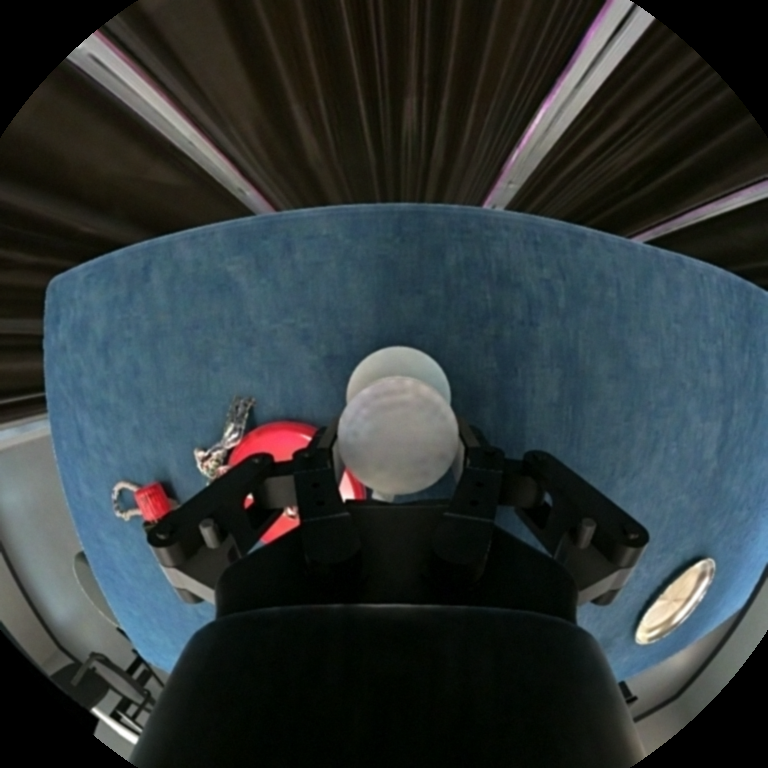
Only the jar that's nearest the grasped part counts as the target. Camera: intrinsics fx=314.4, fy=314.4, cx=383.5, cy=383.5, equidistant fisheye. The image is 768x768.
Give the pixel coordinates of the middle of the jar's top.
(398, 399)
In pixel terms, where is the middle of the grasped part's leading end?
(398, 433)
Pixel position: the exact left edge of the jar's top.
(346, 398)
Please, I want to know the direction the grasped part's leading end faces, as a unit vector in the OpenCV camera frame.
[0.05, -0.12, 0.99]
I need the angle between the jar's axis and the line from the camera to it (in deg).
9.5°
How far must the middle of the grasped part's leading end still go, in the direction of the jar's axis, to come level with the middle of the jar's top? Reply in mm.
Hard to tell from nearly end-on: about 2 to 17 mm. A side view would help.
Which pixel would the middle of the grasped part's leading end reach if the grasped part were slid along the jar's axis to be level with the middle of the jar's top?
(398, 430)
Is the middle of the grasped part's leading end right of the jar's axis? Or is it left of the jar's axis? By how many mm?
Left, 0.1 mm
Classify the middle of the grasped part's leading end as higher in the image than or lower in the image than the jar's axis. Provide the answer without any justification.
Lower
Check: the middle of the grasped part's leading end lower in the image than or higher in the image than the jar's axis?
Lower
